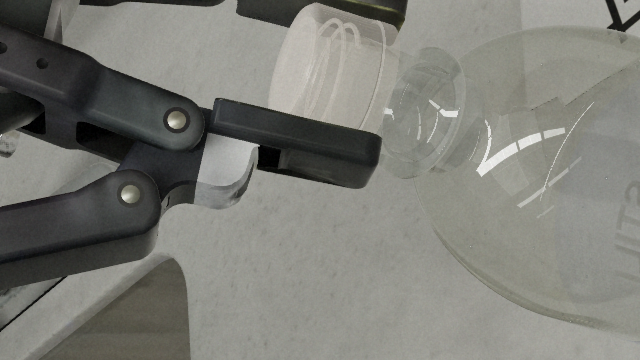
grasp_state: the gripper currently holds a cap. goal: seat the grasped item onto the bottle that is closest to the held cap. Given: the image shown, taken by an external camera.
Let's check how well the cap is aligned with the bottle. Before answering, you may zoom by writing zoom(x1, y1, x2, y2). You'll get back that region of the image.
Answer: zoom(240, 0, 510, 270)
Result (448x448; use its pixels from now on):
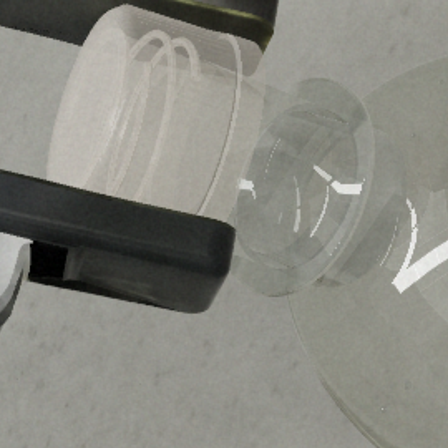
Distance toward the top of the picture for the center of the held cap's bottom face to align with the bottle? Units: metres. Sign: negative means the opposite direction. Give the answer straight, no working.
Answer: -0.001
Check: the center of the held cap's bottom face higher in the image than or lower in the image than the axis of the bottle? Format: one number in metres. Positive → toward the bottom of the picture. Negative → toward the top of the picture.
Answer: -0.001
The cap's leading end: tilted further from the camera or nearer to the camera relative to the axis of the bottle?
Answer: nearer
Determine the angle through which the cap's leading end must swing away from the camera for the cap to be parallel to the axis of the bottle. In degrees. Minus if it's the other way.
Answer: 17
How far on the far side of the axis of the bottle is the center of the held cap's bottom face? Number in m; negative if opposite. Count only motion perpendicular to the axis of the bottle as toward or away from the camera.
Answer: 0.001
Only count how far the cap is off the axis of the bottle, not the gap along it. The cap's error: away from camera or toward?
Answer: Away from the camera.
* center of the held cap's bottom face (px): [217, 150]
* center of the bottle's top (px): [282, 182]
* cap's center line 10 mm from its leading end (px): [149, 129]
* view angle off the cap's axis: 73°
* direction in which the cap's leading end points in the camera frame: [0.92, 0.26, 0.28]
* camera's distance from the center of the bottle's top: 37.7 cm
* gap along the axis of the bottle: 0.011 m
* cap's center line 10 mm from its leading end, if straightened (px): [159, 128]
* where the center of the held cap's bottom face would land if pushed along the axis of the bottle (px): [279, 173]
